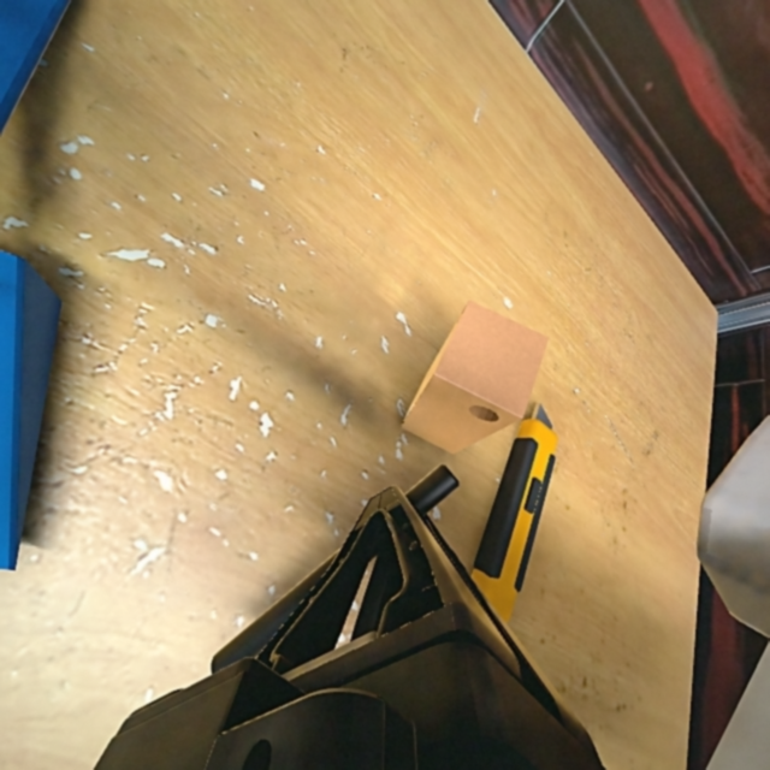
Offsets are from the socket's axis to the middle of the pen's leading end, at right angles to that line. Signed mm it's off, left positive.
3.2 mm
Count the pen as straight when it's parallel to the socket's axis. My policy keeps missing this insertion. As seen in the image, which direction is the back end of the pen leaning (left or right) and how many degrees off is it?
Left, 27 degrees
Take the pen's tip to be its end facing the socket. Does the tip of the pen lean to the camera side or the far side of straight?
It leans to the camera side, by 12°.
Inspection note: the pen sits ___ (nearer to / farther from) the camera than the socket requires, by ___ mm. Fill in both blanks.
Farther from, 2.2 mm
